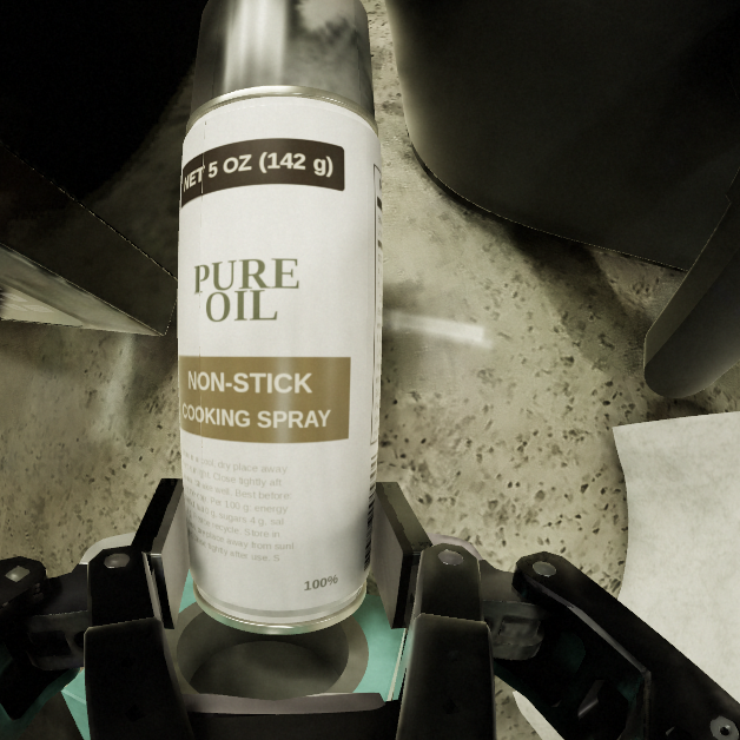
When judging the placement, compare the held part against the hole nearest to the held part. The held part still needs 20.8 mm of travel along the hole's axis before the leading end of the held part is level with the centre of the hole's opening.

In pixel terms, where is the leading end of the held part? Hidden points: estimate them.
[279, 585]
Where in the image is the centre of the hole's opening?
[262, 645]
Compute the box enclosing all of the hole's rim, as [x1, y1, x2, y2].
[176, 595, 349, 711]
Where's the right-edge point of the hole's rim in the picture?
[348, 641]
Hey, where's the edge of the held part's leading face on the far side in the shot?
[277, 548]
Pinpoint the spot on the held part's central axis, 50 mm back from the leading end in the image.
[279, 417]
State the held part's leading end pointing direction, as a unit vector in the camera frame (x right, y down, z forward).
[-0.01, 0.97, 0.23]
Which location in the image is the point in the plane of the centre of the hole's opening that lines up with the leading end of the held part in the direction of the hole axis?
[280, 636]
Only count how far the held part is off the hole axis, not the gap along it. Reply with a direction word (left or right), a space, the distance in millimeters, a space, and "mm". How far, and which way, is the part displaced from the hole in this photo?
right 6 mm
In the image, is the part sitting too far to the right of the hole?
Yes
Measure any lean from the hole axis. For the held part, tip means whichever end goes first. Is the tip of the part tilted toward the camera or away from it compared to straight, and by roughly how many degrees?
Toward the camera, 5.5°
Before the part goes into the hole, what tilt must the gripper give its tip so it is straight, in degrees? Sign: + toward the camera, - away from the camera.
-5.5°
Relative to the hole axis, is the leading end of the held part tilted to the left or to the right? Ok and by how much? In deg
left, 0.7°
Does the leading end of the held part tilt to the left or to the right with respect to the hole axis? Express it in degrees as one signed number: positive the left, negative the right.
0.7
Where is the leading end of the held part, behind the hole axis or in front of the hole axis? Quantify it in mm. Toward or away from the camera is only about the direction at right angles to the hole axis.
behind, 4 mm
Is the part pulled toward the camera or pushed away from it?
pushed
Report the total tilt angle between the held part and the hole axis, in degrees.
5.6°
